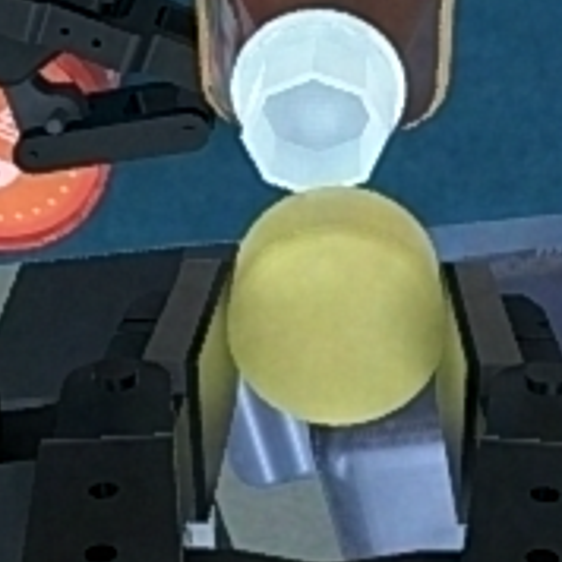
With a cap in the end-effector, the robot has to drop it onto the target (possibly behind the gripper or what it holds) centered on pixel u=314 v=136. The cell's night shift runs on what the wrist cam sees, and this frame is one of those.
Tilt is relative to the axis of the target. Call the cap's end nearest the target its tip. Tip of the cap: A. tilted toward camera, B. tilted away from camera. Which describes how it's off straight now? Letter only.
B
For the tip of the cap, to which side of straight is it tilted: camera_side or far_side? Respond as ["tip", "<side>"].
["tip", "far_side"]
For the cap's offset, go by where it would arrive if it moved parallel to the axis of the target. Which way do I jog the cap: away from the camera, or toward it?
toward
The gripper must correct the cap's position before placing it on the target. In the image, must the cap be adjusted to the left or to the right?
To the left
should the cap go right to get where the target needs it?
no
